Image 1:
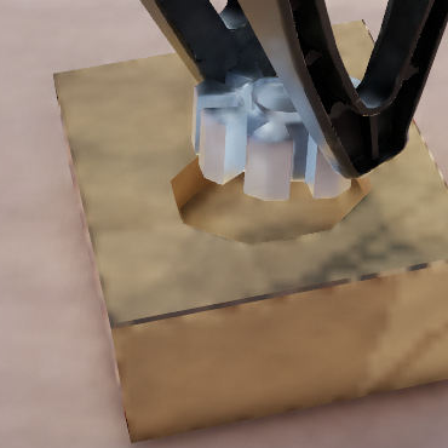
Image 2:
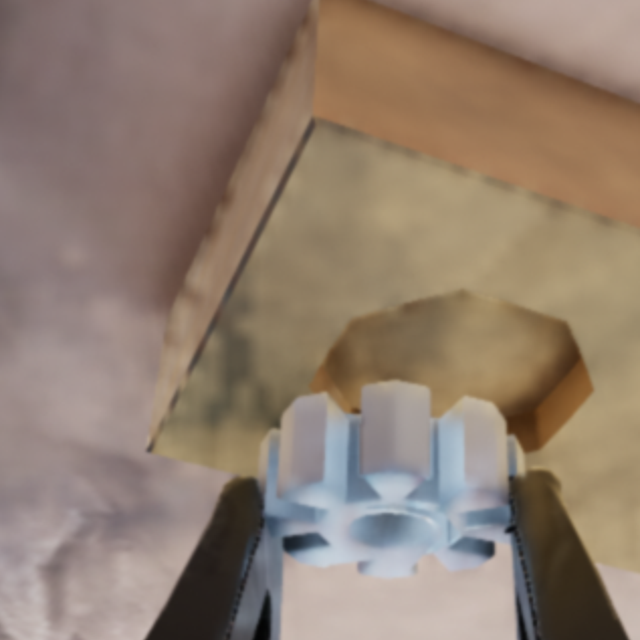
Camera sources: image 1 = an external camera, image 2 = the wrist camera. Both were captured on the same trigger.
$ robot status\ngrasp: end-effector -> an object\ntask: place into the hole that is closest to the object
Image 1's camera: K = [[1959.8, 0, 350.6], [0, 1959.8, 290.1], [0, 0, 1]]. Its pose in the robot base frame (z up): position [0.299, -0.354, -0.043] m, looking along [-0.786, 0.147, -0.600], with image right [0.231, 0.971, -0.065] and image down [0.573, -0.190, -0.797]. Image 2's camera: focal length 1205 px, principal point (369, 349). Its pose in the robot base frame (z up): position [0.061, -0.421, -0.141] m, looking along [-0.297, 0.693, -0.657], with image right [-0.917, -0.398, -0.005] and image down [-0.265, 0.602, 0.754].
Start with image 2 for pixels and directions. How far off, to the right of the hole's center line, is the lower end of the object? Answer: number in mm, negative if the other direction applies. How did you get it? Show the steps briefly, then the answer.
Leading end at (392, 442), hole at (451, 388)
Gap along the axis ≈ 10.4 mm
Pushed straight in, it lands at (391, 379)
Its miss has a component of 59.9 px to the left
Scale that way ≈ 7.59 px/mm
Offset = 59.9 / 7.59 = 7.9 mm
=> -7.9
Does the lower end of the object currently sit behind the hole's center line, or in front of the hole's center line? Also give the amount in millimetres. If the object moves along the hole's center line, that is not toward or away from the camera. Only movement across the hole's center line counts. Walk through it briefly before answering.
Image 2: leading end at (392, 442), hole at (451, 388)
Image 1: leading end at (282, 158), hole at (270, 184)
Let g be the gap along the axis, d the offset away from image 2's camera, and s the offset to the right in image 2
s ≈ -7.9 mm
In image 2 it looks 6.4 mm out along the axis: 0.78 g + 0.63 d + 0.02 s = 6.4
In image 1 it looks 2.6 mm across the axis (right is positive): 0.82 d - 0.57 s = 2.6
Solving: g = 10.3 mm, d = -2.3 mm
=> 2.3 mm in front
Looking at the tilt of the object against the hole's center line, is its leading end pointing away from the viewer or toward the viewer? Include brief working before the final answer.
Leading end at (392, 442)
10 mm back along its center line: (390, 516)
If it were straight, that would be at (392, 509)
The difference has a component of 7.7 px away from the viewer
At about 4.6 px/mm, that's 7.7 / 4.6 = 1.7 mm
Its back end leans asin(1.7 / 10) = 10° that way, so its leading end points toward the viewer
=> toward
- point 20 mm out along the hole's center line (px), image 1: (260, 90)
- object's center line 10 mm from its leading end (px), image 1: (286, 108)
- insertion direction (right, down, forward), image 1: [0.07, 0.80, 0.60]
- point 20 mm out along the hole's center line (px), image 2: (458, 516)
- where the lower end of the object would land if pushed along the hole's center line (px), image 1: (287, 206)
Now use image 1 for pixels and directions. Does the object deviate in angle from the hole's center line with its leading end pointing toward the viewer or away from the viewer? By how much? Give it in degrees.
4 degrees toward
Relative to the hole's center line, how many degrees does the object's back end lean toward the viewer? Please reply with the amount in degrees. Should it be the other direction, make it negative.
-4
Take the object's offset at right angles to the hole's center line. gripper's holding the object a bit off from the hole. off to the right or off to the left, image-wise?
to the right
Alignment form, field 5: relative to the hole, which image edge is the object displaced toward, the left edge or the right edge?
Right edge
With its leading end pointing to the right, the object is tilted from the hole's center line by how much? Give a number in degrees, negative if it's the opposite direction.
-9
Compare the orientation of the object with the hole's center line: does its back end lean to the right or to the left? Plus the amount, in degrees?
9 degrees right
